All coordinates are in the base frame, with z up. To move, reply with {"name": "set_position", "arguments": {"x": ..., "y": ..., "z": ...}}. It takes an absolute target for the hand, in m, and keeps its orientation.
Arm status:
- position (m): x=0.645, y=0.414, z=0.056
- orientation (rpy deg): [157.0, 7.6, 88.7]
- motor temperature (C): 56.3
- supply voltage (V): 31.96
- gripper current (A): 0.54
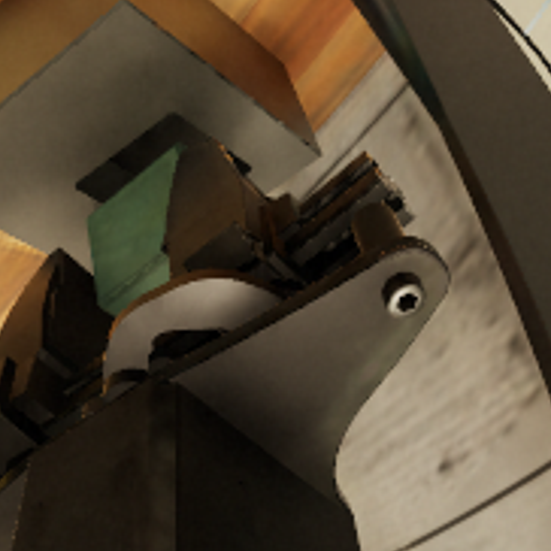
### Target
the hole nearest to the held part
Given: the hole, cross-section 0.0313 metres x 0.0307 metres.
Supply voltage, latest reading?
31.96 V
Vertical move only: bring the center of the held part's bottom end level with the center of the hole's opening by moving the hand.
{"name": "set_position", "arguments": {"x": 0.645, "y": 0.414, "z": 0.050}}
